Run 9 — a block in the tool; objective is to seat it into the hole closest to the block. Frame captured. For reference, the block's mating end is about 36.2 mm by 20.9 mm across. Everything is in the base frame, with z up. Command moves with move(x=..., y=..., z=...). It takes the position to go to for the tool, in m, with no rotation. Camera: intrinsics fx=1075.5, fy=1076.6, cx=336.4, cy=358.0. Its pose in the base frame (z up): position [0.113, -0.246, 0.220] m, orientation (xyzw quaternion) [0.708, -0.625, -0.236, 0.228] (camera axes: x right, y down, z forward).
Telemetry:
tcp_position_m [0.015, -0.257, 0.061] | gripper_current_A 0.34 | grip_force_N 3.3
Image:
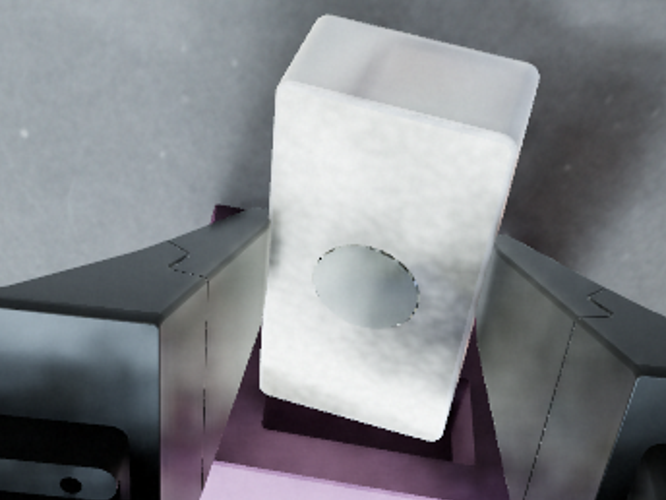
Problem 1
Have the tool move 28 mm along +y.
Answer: move(x=0.015, y=-0.229, z=0.061)

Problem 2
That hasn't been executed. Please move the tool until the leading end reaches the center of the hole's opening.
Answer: move(x=0.010, y=-0.260, z=0.061)
